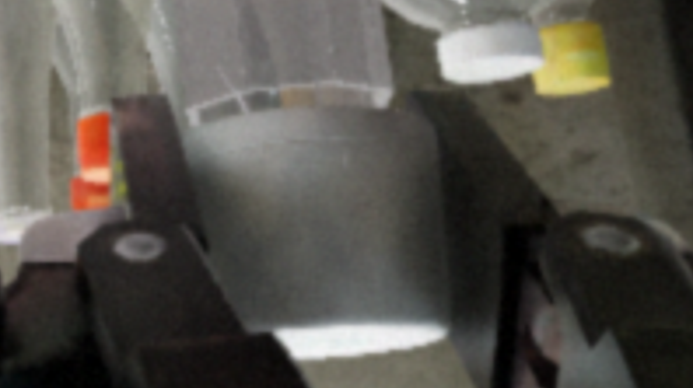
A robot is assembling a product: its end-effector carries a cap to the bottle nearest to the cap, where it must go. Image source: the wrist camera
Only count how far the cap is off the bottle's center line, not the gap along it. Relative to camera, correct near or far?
Far
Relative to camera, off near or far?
Near
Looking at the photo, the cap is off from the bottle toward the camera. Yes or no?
Yes
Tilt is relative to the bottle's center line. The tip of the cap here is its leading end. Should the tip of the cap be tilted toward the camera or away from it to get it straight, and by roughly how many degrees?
Toward the camera, 4°
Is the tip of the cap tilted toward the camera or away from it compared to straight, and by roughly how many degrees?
Away from the camera, 4°
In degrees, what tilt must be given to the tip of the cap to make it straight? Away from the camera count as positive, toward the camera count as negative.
-4°
